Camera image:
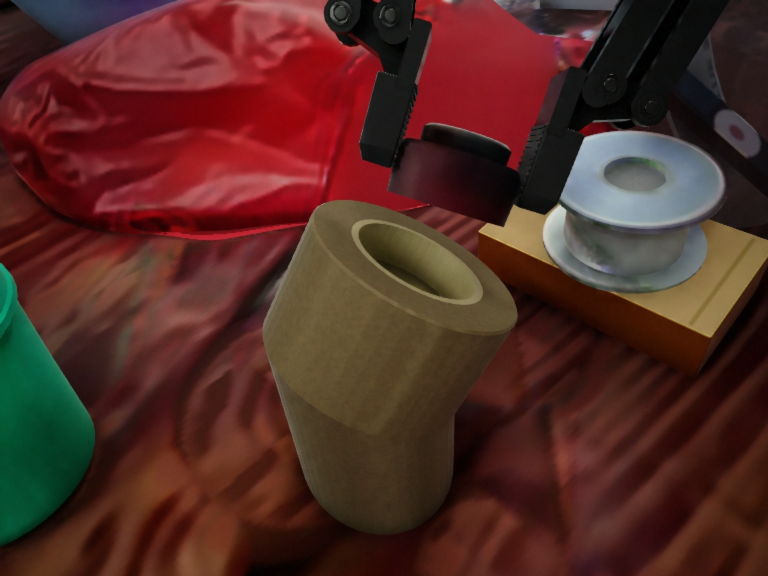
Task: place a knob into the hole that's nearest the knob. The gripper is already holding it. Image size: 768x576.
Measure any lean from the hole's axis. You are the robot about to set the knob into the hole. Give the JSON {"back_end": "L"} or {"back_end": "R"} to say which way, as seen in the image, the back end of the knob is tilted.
{"back_end": "L"}
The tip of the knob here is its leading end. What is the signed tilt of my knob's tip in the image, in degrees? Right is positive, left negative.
11°
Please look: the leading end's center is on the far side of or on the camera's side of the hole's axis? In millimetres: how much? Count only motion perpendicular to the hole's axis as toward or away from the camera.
Far side, 4.7 mm
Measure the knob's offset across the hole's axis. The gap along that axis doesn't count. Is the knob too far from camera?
Yes
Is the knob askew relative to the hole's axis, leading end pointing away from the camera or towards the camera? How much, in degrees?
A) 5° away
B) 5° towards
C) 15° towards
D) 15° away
C
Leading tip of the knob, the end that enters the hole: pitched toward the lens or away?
Toward the lens
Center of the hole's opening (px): (418,259)
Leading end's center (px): (444,208)
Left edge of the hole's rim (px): (360,227)
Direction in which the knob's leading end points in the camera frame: [-0.29, 0.94, 0.17]
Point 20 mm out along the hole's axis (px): (459,185)
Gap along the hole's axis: 12.5 mm
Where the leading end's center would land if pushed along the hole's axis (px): (420,252)
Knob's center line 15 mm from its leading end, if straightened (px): (476,151)
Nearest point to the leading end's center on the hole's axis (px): (443,214)
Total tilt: 18°
